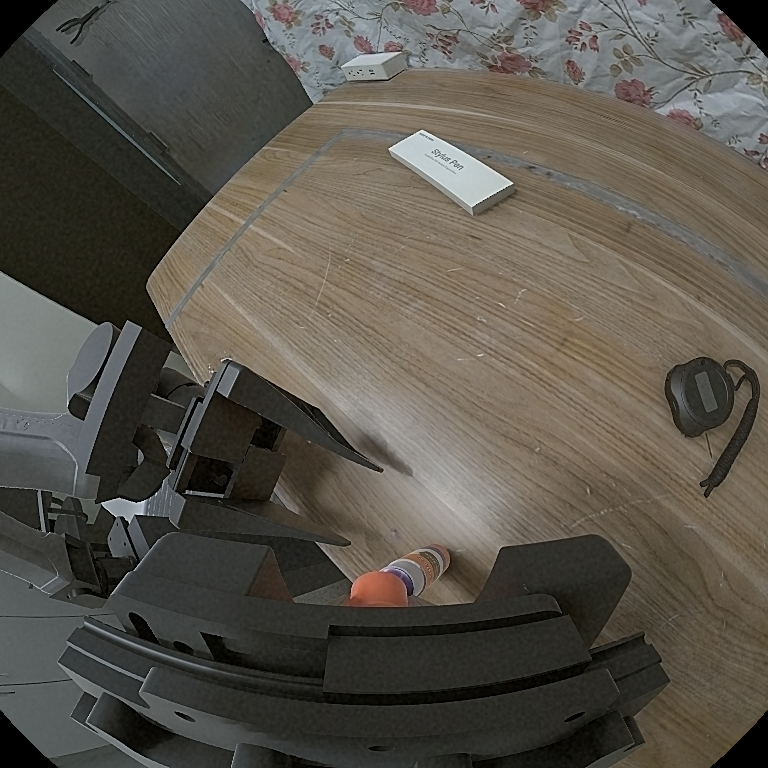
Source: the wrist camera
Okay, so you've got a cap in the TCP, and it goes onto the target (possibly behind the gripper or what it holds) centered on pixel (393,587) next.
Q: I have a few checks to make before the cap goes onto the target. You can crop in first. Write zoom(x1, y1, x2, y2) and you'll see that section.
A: zoom(310, 520, 430, 640)
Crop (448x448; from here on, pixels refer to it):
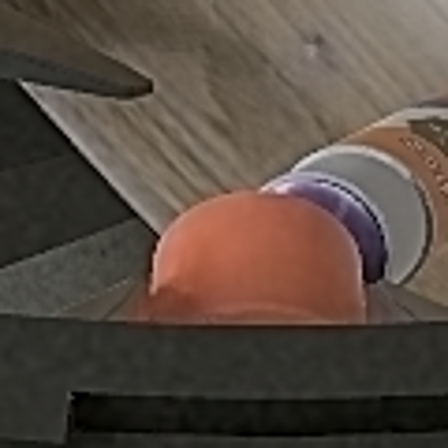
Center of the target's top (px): [312, 251]
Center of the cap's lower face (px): [257, 271]
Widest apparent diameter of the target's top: 165 px
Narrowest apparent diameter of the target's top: 149 px
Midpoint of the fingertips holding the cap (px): [249, 308]
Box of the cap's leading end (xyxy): [153, 189, 360, 346]
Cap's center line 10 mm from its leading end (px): [257, 317]
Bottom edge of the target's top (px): [311, 327]
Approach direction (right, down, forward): [0.36, 0.31, 0.88]
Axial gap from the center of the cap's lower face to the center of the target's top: 21.5 mm
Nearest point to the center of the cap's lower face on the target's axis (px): [257, 286]
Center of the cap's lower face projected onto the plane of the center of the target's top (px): [312, 237]
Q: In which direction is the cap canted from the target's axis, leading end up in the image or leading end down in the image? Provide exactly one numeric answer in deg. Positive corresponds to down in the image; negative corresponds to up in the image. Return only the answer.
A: -22
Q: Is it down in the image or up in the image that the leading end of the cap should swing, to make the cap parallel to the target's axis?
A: Down
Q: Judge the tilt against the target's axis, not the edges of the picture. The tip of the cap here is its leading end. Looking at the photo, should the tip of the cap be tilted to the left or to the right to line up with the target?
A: To the right.
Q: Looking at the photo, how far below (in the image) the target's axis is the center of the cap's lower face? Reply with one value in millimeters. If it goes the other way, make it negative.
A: -2.2
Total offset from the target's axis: 2.2 mm
